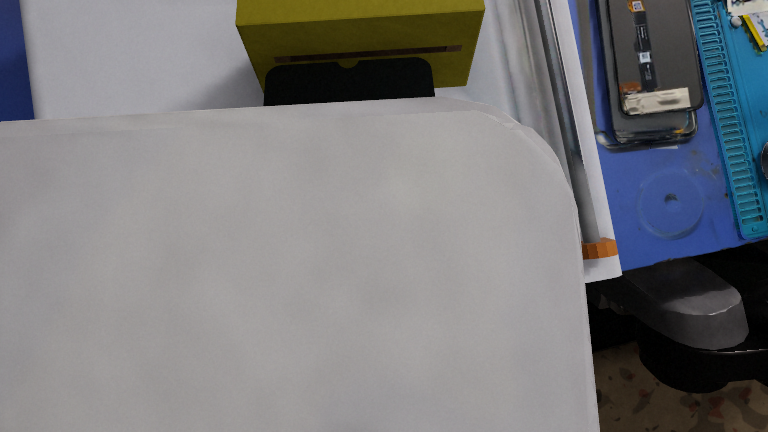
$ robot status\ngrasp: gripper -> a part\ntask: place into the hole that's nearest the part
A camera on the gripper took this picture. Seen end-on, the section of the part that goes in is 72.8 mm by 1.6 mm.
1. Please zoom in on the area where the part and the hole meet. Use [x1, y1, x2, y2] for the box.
[170, 0, 520, 350]
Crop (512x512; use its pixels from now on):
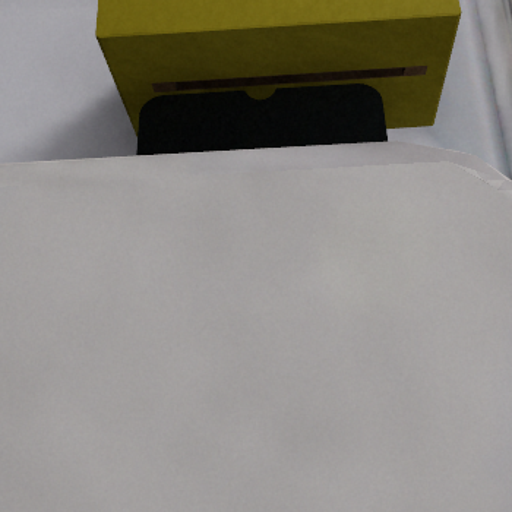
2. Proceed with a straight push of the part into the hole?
No. Shift the part 1.0 cm to the right and 0.9 cm further from the camera. Then guide it straight in.
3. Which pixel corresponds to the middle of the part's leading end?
(260, 91)
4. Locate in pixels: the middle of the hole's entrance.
(290, 79)
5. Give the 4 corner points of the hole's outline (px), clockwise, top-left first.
(174, 82), (404, 67), (403, 75), (176, 90)
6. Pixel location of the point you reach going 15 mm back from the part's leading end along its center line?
(261, 130)
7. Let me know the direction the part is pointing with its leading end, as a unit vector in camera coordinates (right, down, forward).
[-0.06, -0.91, 0.41]
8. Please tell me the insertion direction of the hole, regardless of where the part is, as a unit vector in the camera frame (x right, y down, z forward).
[-0.07, -0.92, 0.39]
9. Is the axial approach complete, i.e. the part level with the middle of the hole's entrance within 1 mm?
no
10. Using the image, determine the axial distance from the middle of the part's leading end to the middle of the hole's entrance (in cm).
1.3
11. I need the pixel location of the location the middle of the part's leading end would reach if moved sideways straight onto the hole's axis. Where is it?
(292, 109)
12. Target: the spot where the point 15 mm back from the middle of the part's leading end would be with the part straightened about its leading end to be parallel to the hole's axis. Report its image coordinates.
(262, 130)
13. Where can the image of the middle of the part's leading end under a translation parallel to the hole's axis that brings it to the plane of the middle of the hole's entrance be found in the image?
(258, 59)
